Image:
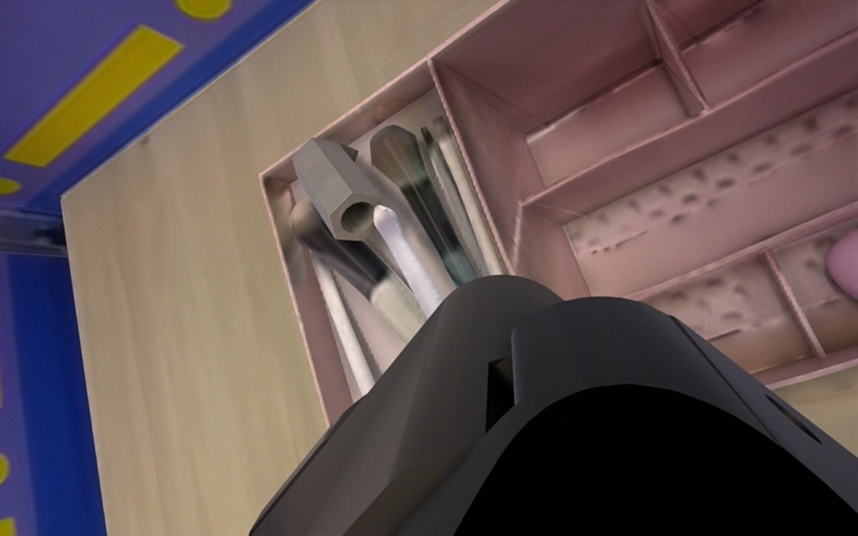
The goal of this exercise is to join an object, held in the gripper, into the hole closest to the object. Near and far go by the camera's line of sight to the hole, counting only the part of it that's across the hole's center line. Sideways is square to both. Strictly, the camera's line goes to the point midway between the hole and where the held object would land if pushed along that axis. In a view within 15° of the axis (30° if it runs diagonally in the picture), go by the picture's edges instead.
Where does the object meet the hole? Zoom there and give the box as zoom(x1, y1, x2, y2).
zoom(320, 160, 430, 270)
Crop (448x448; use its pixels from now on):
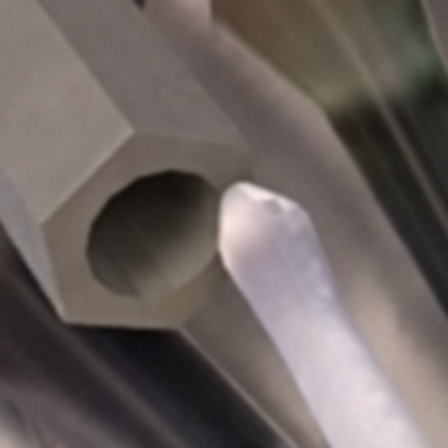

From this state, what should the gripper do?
Swing the object's tail end 5° to the right and 8° further from the camera, pivoting on its leading end. Shift the object 8 mm to the left. Then slide it straight in.

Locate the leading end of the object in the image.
[241, 201]

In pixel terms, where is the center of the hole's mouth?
[157, 235]

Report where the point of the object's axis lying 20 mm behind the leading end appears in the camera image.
[304, 311]

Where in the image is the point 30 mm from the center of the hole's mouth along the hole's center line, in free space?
[291, 422]

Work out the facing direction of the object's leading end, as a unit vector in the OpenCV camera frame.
[-0.35, -0.56, 0.75]

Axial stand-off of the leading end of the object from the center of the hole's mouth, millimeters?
3 mm

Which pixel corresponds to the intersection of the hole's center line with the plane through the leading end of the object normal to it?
[170, 253]

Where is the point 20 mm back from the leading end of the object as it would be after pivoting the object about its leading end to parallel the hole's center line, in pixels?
[334, 320]

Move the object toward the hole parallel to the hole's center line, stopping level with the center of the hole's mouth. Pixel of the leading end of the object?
[227, 183]
